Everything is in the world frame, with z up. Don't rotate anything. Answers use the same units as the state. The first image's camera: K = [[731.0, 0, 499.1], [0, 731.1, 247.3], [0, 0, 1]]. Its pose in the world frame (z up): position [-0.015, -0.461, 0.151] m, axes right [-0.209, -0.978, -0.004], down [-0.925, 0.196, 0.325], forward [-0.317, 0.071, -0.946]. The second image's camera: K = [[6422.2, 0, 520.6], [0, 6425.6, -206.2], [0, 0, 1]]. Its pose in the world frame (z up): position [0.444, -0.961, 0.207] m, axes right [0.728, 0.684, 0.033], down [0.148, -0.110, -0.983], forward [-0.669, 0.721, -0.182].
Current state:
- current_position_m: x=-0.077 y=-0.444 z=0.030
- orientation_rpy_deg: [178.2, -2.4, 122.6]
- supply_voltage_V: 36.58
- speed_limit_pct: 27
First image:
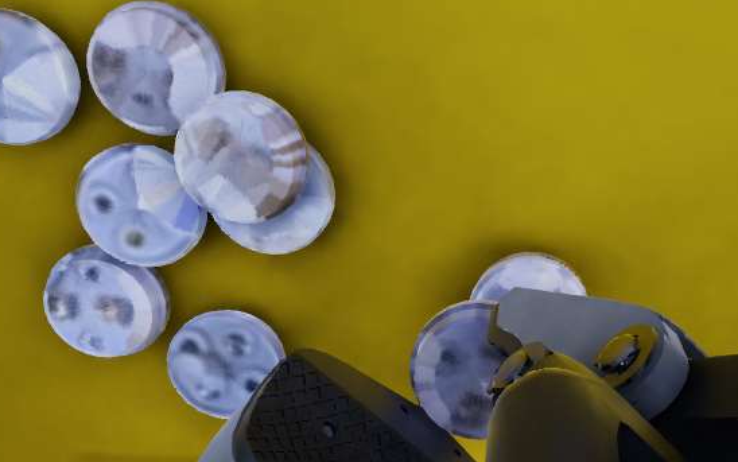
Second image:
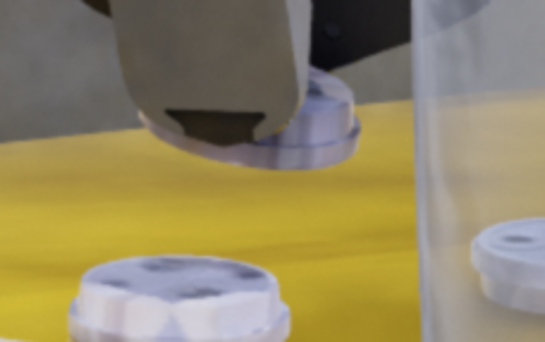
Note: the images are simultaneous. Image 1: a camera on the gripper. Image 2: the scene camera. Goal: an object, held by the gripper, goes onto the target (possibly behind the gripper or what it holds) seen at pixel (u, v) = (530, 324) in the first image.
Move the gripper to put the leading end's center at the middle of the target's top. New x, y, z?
x=-0.078 y=-0.453 z=0.014
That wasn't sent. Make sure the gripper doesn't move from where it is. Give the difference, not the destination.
x=0.000 y=0.000 z=0.000
